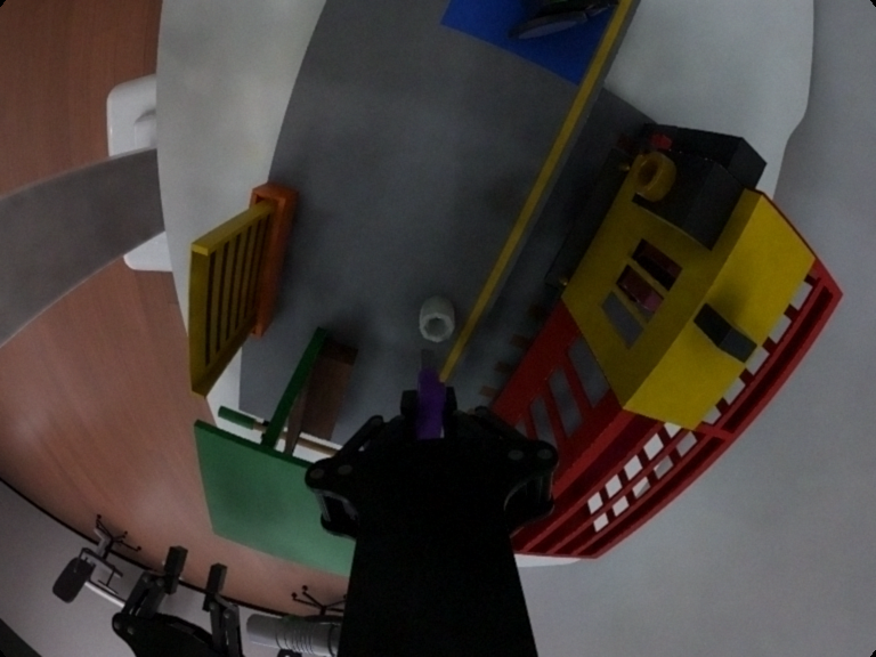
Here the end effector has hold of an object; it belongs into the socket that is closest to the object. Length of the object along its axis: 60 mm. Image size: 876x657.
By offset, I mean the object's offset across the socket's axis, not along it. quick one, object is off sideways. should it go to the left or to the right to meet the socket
to the right
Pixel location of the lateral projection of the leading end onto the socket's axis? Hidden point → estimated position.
[436, 351]
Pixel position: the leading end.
[427, 352]
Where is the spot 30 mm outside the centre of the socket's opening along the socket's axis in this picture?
[436, 353]
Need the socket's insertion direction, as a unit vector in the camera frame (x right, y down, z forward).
[0.01, -0.52, 0.85]
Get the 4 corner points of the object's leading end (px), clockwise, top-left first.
[421, 347], [433, 348], [432, 357], [421, 356]
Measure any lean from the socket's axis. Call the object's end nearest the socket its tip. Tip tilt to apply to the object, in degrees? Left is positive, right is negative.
-3.3°
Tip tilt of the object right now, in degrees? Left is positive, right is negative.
+3.3°
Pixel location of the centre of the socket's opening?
[436, 327]
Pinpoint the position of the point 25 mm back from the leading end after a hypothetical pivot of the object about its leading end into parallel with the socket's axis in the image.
[425, 378]
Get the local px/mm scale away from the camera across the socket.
1.3
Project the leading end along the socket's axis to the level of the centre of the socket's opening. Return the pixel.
[428, 328]
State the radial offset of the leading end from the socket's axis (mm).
5.4
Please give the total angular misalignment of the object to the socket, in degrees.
3.5
